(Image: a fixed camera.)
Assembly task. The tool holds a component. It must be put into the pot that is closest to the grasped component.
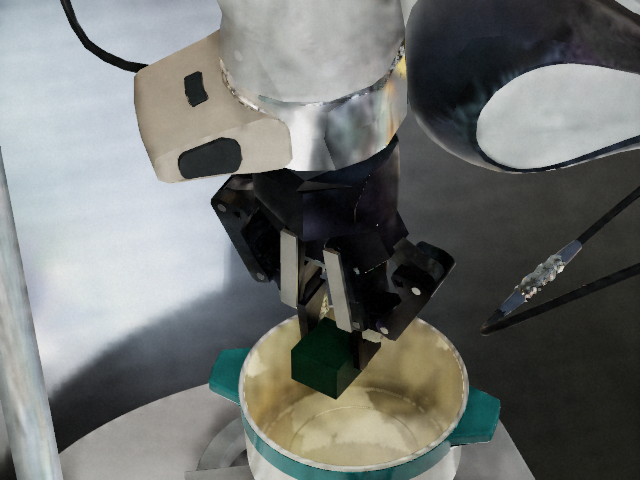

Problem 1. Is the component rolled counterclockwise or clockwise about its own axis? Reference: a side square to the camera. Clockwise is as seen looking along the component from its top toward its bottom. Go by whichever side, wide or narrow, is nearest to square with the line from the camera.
clockwise
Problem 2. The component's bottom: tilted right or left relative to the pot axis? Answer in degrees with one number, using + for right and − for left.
-0.9
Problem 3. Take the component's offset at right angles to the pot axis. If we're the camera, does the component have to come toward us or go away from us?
toward us
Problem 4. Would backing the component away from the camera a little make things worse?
Yes
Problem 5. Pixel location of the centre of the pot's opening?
(353, 382)
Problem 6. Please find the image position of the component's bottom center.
(329, 371)
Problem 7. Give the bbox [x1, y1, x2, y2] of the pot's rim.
[242, 306, 464, 465]
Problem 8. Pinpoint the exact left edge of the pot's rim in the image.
(242, 384)
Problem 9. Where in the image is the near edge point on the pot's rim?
(355, 465)
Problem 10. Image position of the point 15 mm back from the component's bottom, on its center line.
(329, 352)
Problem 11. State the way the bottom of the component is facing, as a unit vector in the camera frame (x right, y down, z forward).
[0.00, 0.74, 0.67]
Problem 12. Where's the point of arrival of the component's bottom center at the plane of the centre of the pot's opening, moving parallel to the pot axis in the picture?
(329, 375)
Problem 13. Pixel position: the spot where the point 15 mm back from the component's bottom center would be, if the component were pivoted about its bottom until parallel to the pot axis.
(329, 352)
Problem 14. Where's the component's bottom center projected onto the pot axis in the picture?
(353, 379)
